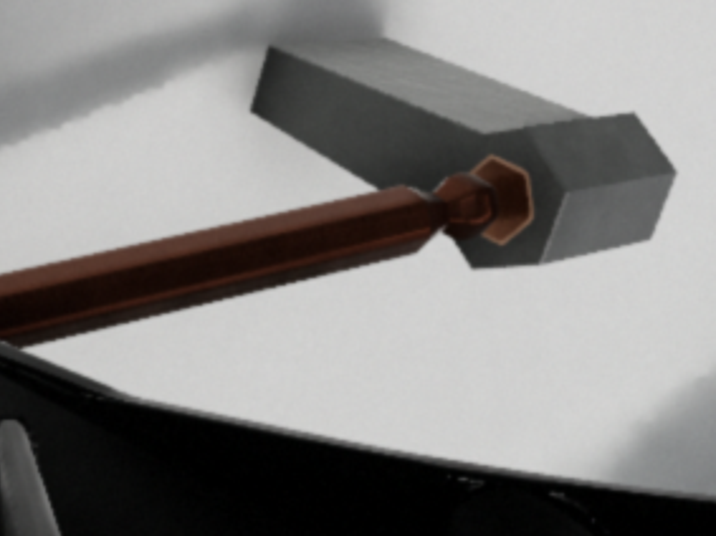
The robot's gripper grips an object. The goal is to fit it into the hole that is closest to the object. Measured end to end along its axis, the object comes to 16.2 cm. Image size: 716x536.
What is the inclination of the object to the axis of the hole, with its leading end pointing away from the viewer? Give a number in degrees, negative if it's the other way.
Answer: -17

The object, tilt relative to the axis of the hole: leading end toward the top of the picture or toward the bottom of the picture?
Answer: Up

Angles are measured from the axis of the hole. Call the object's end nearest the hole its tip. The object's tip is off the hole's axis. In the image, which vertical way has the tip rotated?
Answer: Up
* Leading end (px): [488, 201]
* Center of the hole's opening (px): [496, 200]
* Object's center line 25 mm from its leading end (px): [330, 236]
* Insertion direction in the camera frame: [0.74, -0.13, 0.66]
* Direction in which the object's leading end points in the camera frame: [0.89, -0.19, 0.42]
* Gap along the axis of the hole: 2 mm
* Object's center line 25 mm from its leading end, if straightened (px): [370, 222]
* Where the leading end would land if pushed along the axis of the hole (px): [495, 200]
